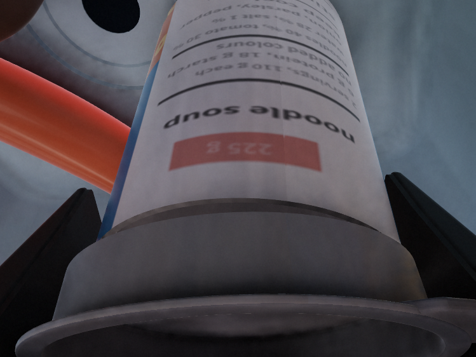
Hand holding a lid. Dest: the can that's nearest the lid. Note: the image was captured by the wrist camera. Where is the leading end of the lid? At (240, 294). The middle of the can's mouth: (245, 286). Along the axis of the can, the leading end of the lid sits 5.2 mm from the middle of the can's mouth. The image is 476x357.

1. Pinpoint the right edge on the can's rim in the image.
(394, 292)
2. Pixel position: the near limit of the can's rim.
(249, 201)
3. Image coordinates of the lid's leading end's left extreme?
(75, 298)
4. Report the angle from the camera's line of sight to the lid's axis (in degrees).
72 degrees
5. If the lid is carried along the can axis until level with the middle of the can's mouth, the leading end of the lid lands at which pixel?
(241, 267)
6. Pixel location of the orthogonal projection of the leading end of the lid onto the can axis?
(245, 312)
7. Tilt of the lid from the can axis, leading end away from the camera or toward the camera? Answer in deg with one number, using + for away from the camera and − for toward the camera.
-4
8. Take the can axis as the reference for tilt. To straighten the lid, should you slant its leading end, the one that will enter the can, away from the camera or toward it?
away
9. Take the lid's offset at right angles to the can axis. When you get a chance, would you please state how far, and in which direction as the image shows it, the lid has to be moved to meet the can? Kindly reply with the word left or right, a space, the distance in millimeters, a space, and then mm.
right 1.0 mm
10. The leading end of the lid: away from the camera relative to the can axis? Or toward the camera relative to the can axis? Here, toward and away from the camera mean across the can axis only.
toward
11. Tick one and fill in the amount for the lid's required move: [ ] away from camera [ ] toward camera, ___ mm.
Away from camera, 8.8 mm
